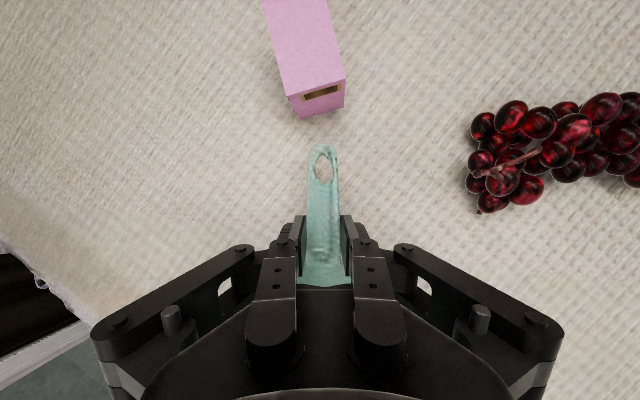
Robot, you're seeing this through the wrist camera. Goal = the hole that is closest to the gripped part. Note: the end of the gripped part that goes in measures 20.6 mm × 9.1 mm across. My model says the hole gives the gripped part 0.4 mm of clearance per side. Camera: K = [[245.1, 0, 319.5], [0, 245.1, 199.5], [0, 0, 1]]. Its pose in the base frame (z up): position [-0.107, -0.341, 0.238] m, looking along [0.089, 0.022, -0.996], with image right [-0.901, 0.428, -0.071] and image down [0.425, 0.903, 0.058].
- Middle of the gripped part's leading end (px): [322, 143]
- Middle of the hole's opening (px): [320, 92]
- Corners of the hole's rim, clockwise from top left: [303, 94], [337, 84], [337, 90], [305, 100]
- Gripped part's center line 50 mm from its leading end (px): [323, 220]
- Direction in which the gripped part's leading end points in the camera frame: [-0.01, -1.00, -0.04]
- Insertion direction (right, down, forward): [-0.26, -0.97, -0.04]
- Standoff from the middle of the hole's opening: 31 mm
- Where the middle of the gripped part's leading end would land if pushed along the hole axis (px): [310, 97]
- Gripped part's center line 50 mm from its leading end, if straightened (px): [342, 218]
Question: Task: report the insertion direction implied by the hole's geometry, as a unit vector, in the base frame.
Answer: [-0.18, -0.98, 0.00]
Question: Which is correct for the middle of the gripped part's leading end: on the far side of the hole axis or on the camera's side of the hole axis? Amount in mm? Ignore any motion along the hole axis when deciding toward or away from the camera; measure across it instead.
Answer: Far side, 2 mm
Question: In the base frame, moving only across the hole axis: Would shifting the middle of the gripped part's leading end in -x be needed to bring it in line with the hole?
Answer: Yes
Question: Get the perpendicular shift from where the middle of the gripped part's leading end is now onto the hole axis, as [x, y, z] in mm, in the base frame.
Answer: [-7.0, 1.3, 1.8]
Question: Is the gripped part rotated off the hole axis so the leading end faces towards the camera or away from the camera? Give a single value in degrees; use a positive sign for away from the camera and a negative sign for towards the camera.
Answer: 1
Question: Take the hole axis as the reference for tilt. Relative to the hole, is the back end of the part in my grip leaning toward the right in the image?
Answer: No
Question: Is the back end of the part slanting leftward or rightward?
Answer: It slants leftward.
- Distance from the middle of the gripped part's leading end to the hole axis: 7 mm
